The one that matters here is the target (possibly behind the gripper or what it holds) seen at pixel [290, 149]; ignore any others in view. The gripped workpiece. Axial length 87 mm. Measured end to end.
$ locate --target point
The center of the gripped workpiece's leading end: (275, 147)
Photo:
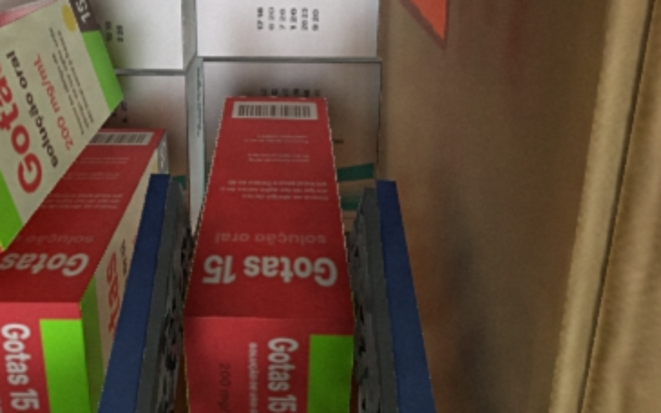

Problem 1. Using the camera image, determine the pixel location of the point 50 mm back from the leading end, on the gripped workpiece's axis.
(272, 254)

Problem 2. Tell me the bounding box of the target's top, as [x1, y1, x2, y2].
[200, 59, 383, 233]

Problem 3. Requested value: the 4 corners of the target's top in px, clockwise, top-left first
(200, 59), (383, 61), (375, 233), (204, 231)

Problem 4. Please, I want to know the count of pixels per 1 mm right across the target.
2.9

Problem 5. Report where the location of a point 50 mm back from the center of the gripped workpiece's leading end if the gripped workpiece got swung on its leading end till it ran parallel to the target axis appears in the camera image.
(272, 230)

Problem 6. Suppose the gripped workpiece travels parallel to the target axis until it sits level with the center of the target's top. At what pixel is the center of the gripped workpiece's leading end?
(275, 141)

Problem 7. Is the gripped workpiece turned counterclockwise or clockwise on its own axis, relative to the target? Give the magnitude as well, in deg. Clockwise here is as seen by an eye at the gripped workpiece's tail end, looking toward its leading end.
0°

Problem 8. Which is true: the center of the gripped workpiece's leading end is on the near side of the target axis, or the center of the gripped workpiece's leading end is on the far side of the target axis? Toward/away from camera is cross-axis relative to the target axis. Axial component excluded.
Near side

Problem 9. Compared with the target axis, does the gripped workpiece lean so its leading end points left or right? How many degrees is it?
0°

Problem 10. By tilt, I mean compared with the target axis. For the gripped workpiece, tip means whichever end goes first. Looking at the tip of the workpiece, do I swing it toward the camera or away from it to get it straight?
Away

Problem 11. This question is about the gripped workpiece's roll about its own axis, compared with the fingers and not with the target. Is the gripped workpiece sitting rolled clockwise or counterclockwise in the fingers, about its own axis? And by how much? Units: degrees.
Counterclockwise, 1°
